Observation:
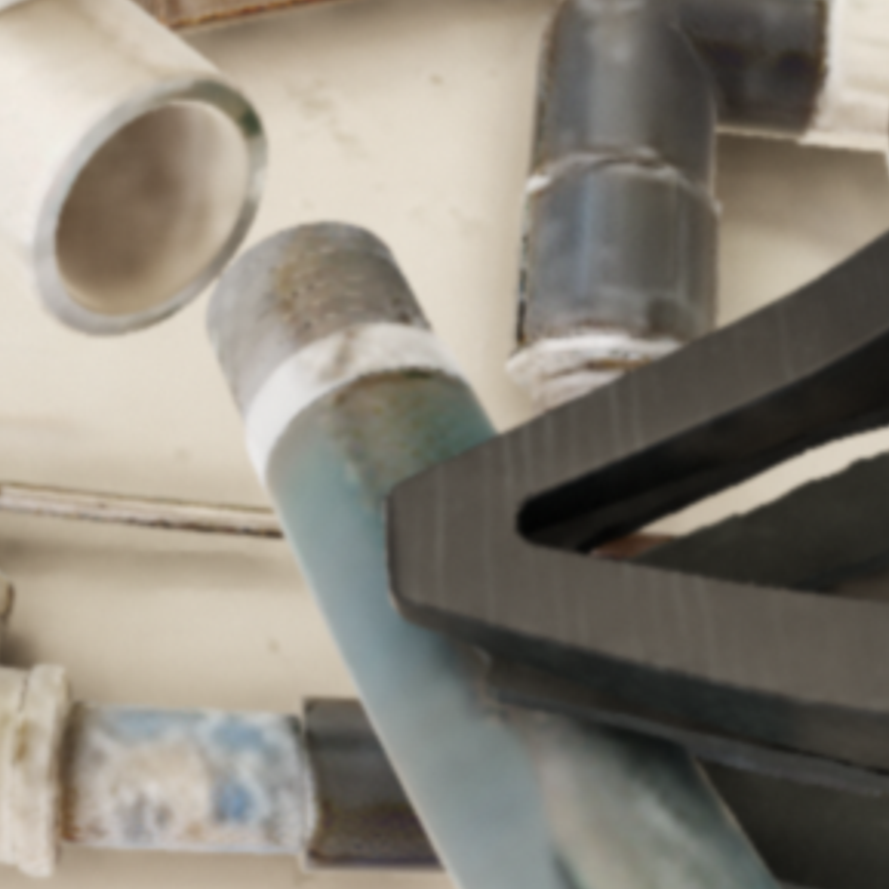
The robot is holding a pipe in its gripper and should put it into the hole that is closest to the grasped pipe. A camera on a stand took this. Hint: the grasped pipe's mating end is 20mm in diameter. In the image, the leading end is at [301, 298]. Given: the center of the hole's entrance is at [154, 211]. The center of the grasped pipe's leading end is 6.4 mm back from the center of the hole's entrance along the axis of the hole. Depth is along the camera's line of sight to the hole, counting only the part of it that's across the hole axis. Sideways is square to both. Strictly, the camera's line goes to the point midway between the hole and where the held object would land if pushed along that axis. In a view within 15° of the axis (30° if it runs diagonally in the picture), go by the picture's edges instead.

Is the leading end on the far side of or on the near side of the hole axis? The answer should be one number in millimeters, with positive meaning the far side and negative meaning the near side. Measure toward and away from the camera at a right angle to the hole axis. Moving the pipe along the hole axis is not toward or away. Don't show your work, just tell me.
17.4

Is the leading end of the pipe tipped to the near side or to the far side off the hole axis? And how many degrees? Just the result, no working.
Far side, 9 degrees

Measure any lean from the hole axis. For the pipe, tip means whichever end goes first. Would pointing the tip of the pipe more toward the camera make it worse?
No

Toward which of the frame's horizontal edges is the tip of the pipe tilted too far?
Toward the top edge
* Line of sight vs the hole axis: 48 degrees
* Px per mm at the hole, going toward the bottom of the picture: 11.0
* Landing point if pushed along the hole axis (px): [261, 264]
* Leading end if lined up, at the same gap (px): [195, 248]
